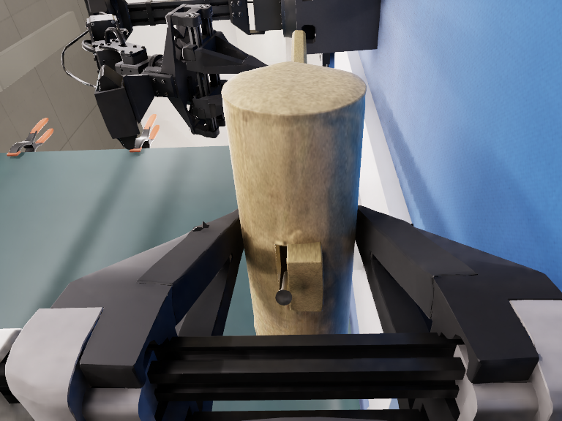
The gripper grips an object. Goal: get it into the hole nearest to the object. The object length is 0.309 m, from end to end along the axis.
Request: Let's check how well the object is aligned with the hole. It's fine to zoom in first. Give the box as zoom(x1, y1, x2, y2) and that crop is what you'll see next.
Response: zoom(250, 0, 350, 100)
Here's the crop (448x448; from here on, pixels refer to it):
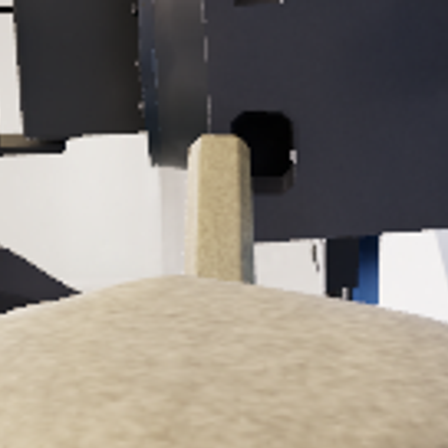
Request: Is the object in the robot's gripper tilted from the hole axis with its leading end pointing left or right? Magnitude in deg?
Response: 0°
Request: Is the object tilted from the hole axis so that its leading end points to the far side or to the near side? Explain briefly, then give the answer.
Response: If it were straight, the object would be seen about 21° from end-on
It's seen about 14° from end-on
Its rear end leans 21 - 14 = 7° to the near side, so its leading end points to the far side
=> far side
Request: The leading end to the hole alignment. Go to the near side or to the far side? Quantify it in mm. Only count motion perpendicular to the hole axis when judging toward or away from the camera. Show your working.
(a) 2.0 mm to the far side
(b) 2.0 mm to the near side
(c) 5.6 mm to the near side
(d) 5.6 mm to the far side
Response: Leading end at (221, 177), hole at (263, 153)
Gap along the axis ≈ 25.8 mm
Pushed straight in, it lands at (219, 131)
Its miss has a component of 26.1 px to the near side
Scale that way ≈ 4.7 px/mm
Offset = 26.1 / 4.7 = 5.6 mm
=> d
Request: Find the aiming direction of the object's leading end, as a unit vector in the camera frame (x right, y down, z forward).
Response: [0.03, -0.60, 0.80]
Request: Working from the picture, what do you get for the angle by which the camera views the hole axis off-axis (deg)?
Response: 20
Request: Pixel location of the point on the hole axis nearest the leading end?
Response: (266, 200)
